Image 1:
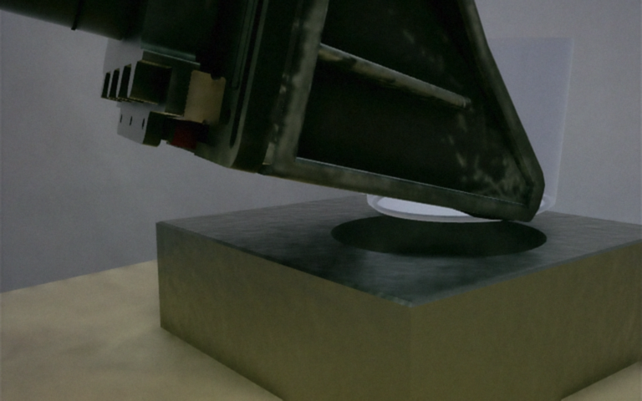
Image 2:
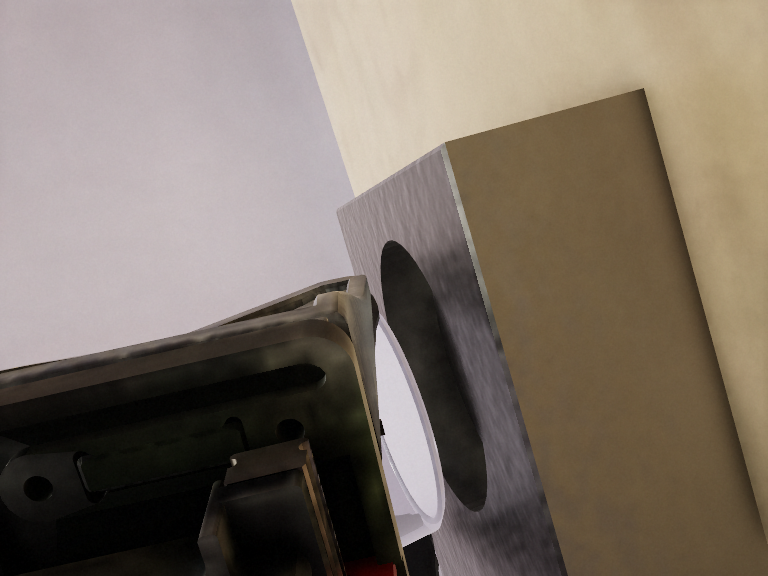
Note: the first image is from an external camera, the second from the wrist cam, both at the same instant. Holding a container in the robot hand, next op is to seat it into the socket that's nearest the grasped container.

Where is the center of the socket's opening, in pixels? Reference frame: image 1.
(436, 232)

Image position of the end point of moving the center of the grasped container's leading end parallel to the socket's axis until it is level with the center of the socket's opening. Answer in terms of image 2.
(417, 405)

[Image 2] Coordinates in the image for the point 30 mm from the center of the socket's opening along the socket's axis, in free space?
(284, 422)

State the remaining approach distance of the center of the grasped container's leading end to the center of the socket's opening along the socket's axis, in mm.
4 mm

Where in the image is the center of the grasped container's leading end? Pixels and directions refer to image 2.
(399, 411)

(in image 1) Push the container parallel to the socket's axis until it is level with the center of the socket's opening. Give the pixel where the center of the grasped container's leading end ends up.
(458, 218)

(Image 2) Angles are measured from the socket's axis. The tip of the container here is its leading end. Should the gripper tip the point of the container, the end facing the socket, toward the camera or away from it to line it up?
Toward the camera

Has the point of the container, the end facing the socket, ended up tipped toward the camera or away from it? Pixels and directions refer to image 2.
Away from it

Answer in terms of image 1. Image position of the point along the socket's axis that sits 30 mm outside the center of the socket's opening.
(438, 118)

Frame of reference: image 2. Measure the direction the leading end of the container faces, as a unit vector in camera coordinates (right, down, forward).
[0.93, -0.29, 0.23]

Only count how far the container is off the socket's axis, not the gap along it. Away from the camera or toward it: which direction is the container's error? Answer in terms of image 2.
Away from the camera.

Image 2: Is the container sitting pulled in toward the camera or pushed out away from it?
Pushed out away from the camera, 21 mm.

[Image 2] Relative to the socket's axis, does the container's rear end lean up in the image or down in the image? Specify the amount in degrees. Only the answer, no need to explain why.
Down, 0.6°

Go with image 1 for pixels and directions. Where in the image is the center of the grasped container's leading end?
(459, 204)

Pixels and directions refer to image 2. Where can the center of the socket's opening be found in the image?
(428, 375)
